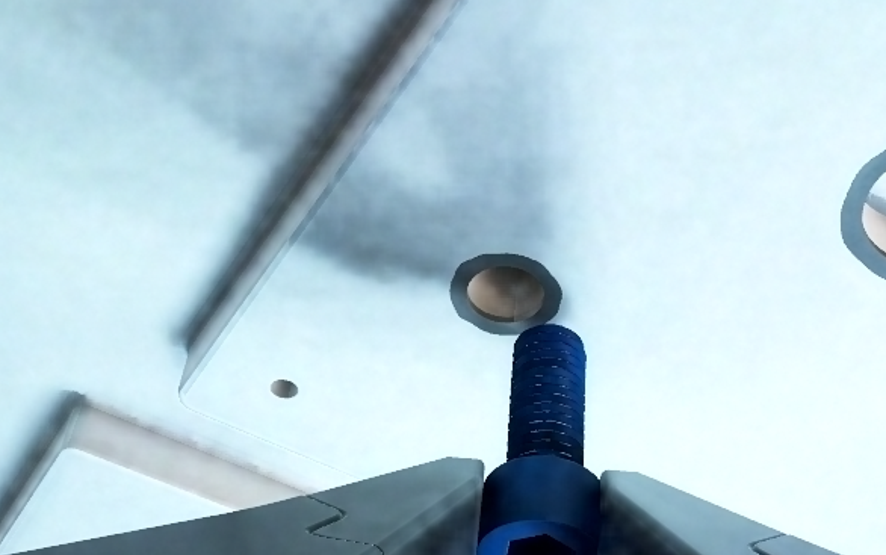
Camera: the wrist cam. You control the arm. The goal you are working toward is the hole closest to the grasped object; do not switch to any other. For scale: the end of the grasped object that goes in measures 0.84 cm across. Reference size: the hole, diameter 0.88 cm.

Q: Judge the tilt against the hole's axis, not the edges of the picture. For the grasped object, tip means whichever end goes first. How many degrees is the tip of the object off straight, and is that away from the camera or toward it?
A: 2°, toward the camera

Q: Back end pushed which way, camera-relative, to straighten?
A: Toward the camera.

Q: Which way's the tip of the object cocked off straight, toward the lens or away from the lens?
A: Toward

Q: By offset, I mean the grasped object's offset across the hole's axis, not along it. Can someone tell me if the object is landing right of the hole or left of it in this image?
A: It's landing right of it.

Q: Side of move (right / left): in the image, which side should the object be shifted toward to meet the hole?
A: Left

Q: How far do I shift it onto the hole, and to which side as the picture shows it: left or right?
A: 5.3 mm to the left

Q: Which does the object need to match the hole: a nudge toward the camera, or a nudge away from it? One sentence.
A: It needs a nudge toward the camera.
